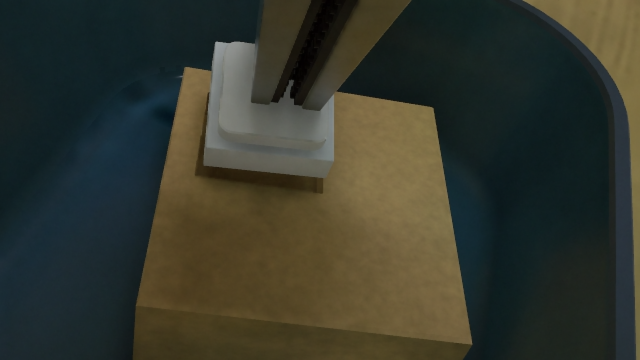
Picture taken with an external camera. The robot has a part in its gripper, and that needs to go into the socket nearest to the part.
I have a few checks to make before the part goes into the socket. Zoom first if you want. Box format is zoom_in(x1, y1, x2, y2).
zoom_in(150, 10, 410, 270)
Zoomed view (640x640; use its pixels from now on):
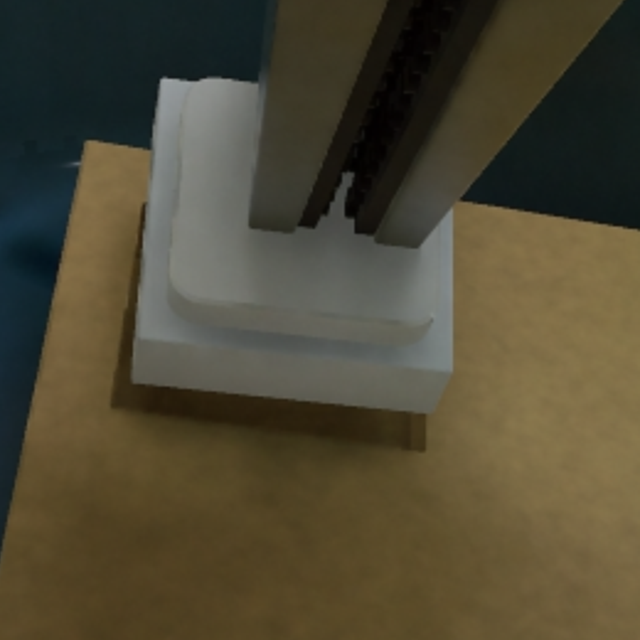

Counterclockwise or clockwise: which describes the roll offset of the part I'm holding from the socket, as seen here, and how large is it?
Counterclockwise, 3.1°.

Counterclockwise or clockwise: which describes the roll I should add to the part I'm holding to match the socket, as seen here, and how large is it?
Clockwise, 3.1°.

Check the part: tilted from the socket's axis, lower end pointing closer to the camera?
no

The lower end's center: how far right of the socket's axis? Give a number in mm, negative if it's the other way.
0.1
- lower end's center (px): [290, 269]
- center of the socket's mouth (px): [277, 321]
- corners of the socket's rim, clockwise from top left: [142, 202], [425, 247], [426, 452], [108, 407]
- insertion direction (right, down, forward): [-0.21, 0.69, 0.70]
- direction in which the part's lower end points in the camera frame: [-0.21, 0.44, 0.87]
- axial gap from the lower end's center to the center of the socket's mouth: 7.8 mm
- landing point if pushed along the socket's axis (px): [278, 322]
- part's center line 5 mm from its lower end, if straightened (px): [297, 233]
